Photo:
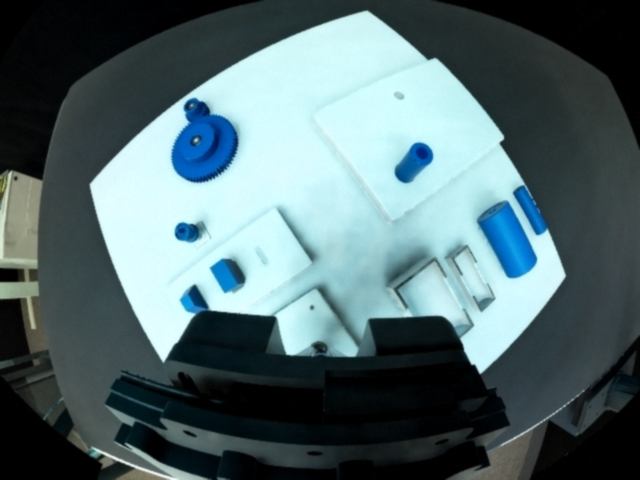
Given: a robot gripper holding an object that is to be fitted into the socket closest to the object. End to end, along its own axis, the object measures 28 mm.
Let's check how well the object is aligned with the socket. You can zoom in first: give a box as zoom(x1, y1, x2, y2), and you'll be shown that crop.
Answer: zoom(260, 300, 360, 400)
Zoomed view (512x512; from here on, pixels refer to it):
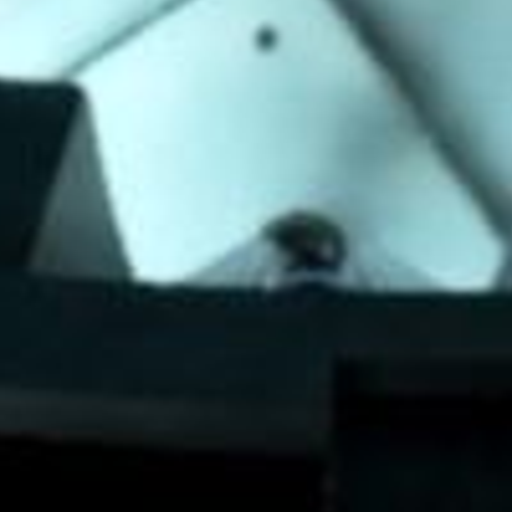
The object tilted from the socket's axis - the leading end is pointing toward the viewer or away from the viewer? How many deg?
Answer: Can't tell exactly from this view: somewhere between 4 degrees toward and 36 degrees away. I'd look again from closer, or from another side.
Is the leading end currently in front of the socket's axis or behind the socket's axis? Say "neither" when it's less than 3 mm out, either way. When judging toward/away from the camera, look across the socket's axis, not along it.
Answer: Behind
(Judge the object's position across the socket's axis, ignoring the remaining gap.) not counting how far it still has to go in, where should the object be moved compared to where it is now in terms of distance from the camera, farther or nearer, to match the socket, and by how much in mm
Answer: nearer, 3.8 mm
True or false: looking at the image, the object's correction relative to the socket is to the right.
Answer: False
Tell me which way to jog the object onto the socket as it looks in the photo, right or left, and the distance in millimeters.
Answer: Left, 1.7 millimeters
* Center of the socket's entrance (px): (300, 251)
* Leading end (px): (311, 280)
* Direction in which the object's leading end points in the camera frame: [0.02, 0.23, 0.97]
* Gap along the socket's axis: 1.8 mm
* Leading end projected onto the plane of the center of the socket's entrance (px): (311, 275)
